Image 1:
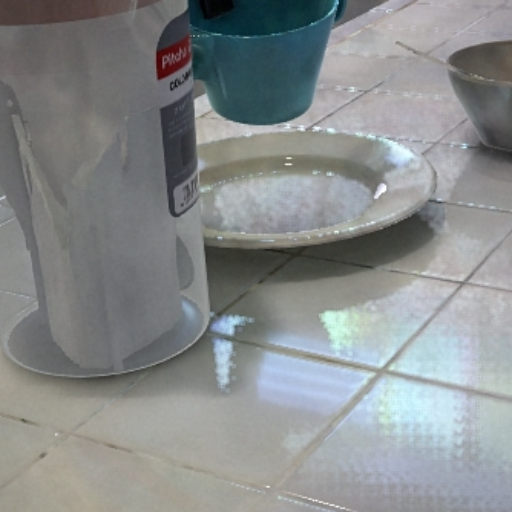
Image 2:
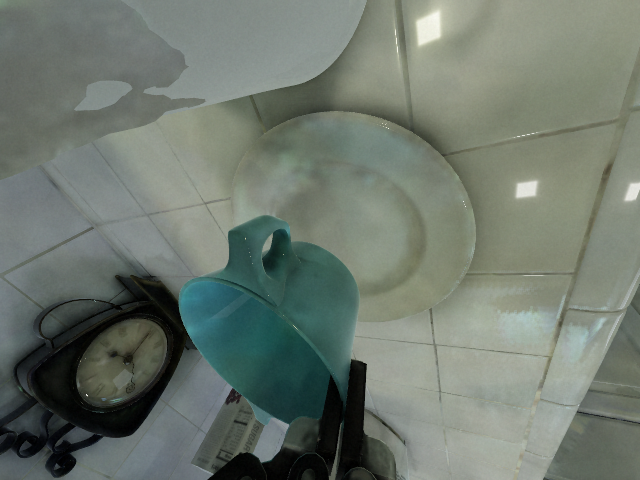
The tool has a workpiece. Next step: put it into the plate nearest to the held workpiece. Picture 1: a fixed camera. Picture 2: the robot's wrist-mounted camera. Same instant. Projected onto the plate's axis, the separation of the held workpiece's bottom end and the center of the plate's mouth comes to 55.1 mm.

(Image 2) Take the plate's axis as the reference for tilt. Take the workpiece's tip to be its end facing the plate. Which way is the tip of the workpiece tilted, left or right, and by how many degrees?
Right, 9 degrees

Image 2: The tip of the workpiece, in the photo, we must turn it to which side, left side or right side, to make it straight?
left

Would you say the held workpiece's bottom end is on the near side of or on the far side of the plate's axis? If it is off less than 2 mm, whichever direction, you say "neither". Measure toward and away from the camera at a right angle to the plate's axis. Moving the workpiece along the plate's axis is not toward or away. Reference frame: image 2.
Near side

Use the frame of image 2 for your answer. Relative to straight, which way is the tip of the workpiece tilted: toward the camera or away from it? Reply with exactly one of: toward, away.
away

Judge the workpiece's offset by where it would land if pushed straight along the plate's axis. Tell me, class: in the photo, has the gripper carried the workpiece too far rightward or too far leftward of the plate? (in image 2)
It has carried it too far leftward.
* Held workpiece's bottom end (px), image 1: [263, 102]
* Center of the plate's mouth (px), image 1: [278, 179]
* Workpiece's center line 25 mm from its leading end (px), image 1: [261, 64]
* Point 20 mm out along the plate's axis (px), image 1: [276, 150]
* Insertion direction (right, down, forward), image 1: [0.06, 0.87, 0.49]
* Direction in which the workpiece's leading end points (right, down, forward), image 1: [0.02, 0.78, 0.63]
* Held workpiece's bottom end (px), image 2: [313, 282]
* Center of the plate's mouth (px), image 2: [336, 247]
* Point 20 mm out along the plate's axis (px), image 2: [330, 261]
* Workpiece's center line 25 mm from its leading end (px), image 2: [294, 307]
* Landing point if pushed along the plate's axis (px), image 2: [335, 237]
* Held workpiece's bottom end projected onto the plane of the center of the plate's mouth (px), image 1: [269, 184]
